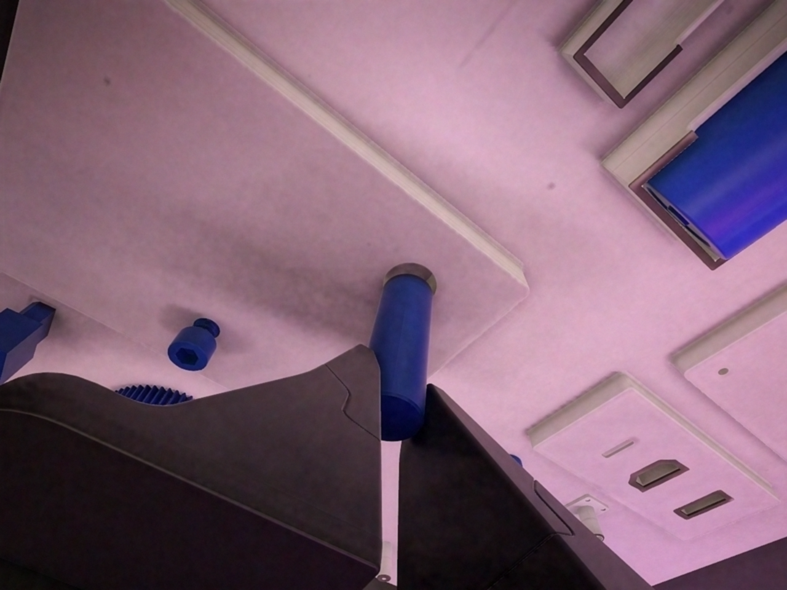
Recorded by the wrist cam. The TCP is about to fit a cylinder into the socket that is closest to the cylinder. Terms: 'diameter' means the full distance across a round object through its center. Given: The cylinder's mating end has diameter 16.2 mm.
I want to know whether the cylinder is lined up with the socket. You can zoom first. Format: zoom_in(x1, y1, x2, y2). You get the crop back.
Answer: zoom_in(250, 230, 520, 500)
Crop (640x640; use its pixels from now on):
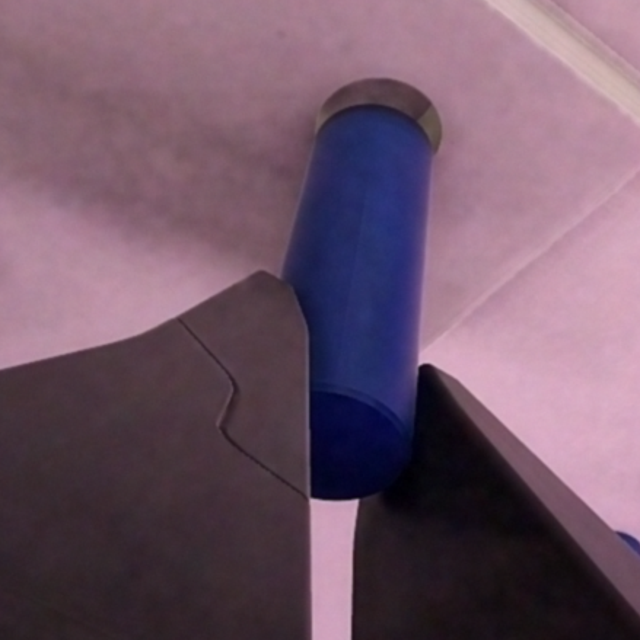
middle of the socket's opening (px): [378, 133]
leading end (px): [373, 153]
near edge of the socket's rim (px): [379, 78]
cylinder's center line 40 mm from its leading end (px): [338, 372]
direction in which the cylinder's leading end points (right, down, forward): [0.12, -0.55, 0.82]
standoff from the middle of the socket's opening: 2 mm
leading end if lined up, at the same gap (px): [377, 142]
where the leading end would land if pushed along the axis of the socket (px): [373, 144]
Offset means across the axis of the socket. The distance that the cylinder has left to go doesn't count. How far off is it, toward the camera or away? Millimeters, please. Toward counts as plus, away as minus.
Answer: -2 mm
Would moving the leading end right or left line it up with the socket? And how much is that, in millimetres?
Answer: right, 1 mm
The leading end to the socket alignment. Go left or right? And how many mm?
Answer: right, 1 mm
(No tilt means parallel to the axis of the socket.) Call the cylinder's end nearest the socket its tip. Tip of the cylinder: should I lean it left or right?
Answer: Left.
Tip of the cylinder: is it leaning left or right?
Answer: Right.
